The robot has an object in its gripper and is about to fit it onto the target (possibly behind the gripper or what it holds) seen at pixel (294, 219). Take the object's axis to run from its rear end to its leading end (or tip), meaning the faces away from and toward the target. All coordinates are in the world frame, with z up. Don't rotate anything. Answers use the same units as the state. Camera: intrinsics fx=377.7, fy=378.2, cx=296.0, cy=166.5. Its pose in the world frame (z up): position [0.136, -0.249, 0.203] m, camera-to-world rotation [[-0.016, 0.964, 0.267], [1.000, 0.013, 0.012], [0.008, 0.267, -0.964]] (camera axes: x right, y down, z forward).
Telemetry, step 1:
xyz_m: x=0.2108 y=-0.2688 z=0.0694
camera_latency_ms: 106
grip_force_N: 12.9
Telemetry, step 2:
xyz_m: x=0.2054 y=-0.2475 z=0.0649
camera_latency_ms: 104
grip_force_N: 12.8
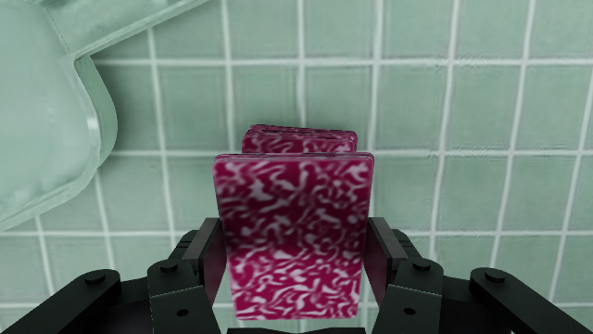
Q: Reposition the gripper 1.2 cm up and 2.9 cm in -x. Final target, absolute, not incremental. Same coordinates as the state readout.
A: x=0.1764 y=-0.2475 z=0.0769
